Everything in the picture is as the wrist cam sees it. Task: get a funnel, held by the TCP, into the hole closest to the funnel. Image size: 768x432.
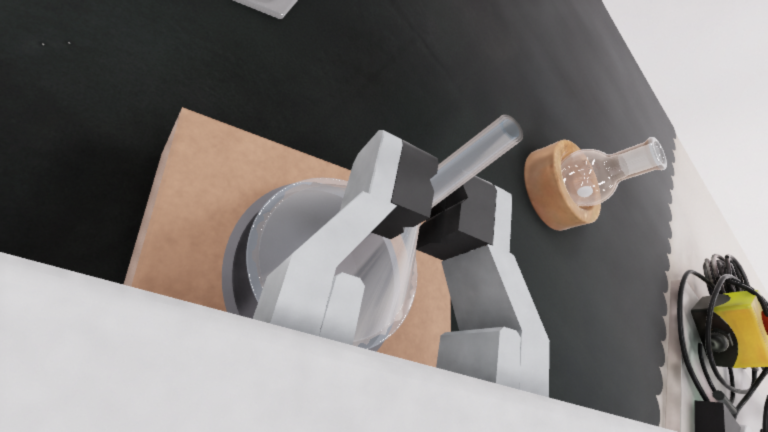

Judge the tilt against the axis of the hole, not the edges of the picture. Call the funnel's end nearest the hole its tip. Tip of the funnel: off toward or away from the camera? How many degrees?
Away, 6°

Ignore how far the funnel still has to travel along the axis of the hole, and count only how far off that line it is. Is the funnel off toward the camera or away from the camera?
toward the camera

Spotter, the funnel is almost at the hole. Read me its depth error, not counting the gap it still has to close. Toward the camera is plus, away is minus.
+2 mm

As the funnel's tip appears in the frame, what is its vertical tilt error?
Tip tilted down

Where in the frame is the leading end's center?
(340, 259)

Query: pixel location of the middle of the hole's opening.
(324, 275)

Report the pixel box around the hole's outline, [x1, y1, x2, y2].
[232, 190, 393, 370]

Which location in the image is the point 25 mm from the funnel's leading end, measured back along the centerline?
(370, 235)

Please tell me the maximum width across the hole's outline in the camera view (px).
182 px

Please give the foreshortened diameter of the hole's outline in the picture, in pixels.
160 px

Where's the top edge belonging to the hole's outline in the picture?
(299, 190)

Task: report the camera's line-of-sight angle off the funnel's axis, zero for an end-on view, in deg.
28°

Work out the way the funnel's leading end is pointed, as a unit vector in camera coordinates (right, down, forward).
[-0.47, 0.38, 0.80]

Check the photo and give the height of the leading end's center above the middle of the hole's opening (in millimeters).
18 mm

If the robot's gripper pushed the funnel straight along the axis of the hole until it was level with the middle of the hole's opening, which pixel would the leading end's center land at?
(316, 266)

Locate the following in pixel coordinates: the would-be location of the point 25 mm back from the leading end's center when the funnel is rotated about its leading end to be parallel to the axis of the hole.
(381, 245)

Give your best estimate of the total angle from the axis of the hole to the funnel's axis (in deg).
11°
